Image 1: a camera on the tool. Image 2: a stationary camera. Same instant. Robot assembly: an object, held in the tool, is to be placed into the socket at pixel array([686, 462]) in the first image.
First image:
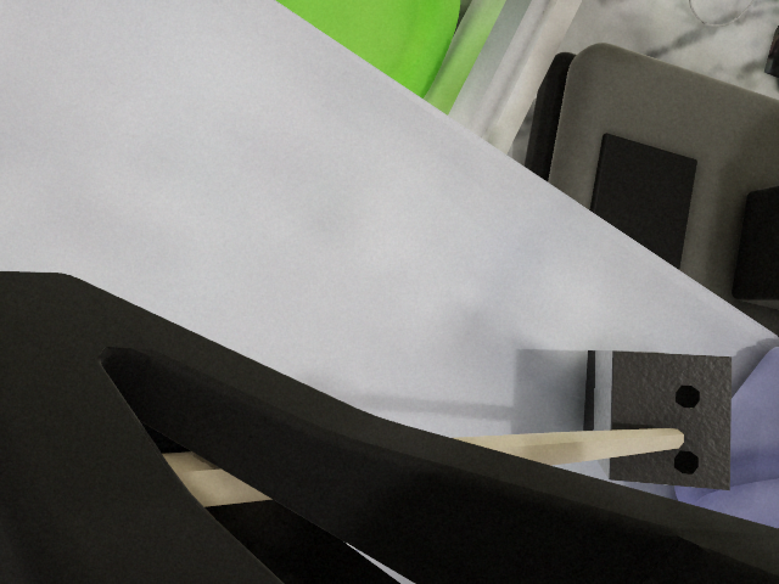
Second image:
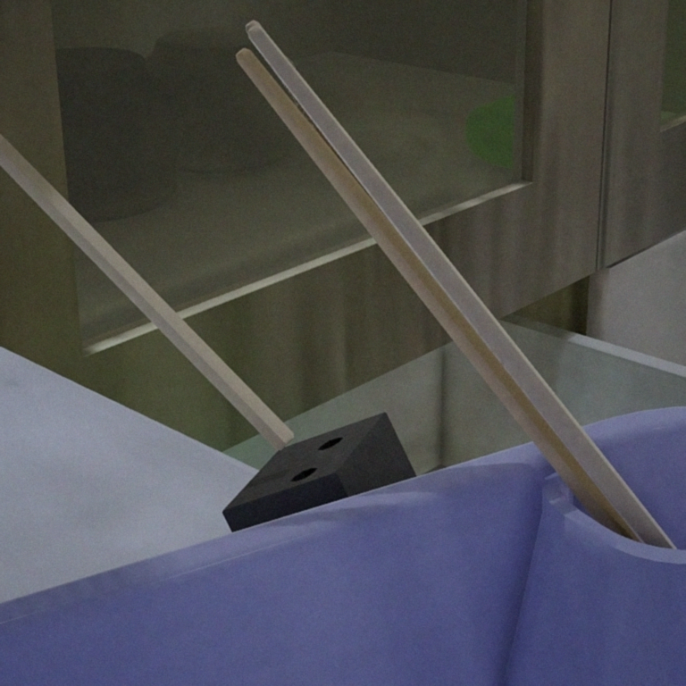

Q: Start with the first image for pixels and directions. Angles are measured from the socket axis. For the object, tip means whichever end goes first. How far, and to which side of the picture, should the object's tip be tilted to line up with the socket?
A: 23° to the left
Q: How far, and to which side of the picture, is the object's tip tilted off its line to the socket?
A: 23° to the right
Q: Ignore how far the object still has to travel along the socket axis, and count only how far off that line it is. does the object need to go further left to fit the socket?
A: no
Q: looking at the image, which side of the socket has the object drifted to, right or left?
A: left
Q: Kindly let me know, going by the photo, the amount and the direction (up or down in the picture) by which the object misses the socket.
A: Up, 8 mm
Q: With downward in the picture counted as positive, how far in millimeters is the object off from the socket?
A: -8 mm
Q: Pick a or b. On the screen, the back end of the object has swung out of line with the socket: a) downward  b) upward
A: b
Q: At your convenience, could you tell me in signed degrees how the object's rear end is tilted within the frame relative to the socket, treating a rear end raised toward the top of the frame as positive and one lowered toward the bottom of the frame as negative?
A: +5°
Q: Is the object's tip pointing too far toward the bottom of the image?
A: Yes
